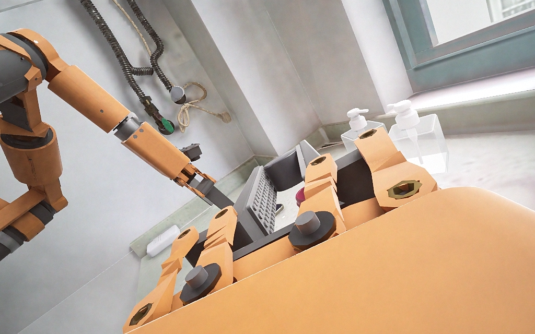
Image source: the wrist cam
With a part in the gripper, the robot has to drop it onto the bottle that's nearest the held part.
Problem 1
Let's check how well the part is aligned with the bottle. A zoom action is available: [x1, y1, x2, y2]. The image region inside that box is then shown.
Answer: [230, 150, 340, 260]
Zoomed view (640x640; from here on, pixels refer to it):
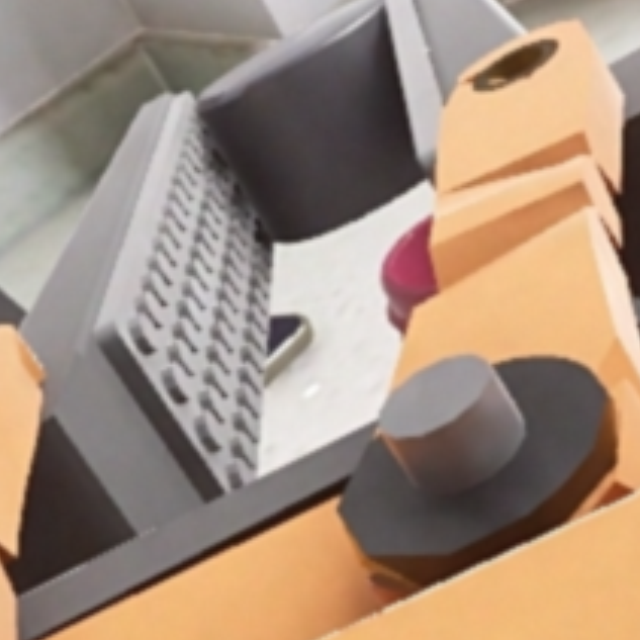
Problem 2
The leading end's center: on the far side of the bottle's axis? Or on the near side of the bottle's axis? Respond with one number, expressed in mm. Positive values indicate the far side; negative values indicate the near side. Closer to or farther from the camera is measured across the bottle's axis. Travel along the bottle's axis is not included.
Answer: -7
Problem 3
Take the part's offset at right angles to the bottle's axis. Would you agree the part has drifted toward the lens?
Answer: Yes
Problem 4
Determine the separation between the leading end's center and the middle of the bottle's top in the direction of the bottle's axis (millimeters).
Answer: 15 mm
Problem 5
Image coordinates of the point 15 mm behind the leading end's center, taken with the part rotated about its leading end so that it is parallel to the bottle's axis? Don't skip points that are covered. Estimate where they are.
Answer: (308, 76)
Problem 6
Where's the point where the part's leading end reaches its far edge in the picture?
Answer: (361, 165)
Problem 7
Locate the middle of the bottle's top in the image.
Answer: (457, 240)
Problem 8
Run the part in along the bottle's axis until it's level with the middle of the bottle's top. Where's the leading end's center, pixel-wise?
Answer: (427, 287)
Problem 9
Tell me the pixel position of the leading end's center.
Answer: (370, 185)
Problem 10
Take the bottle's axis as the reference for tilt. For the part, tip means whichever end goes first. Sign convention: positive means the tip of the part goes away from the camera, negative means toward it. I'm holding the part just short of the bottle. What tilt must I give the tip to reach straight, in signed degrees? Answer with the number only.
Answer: 11
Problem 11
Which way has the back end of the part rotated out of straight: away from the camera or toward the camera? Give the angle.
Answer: Away from the camera, 11°
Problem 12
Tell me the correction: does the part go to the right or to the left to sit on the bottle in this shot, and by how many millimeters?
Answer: To the right, 6 millimeters
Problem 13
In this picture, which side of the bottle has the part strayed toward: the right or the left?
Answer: It has strayed toward the left.
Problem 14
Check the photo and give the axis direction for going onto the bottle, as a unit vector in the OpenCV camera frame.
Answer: [0.49, 0.83, 0.28]
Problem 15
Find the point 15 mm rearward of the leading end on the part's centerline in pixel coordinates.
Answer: (305, 72)
